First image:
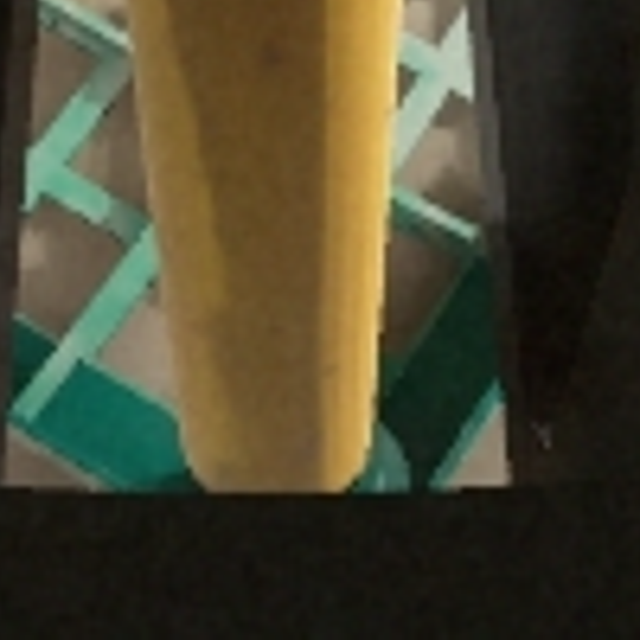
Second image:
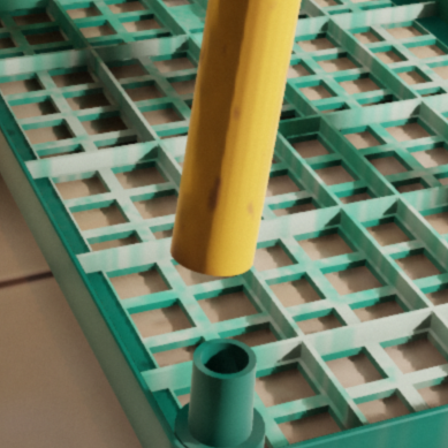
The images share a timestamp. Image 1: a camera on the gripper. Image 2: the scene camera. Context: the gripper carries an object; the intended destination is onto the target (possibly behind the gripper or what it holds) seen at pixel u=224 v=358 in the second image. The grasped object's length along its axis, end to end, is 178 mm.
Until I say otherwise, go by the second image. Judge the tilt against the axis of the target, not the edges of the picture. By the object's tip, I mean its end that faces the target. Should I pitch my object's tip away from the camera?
Yes.

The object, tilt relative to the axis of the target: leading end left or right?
Left

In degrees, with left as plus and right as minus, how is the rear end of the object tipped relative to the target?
-5.2°

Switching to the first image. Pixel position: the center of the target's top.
(314, 455)

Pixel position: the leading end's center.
(275, 430)

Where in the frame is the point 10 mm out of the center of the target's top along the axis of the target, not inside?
(315, 441)

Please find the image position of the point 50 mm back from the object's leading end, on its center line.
(270, 245)

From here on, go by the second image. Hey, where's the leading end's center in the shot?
(211, 255)

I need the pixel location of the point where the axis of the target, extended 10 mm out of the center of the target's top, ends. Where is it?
(227, 325)

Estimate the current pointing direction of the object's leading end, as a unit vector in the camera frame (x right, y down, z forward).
[-0.14, 0.90, 0.41]

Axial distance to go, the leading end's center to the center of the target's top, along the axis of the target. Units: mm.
30.1 mm

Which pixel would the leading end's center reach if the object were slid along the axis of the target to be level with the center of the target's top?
(205, 356)

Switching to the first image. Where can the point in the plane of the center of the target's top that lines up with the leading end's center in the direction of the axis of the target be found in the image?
(279, 475)
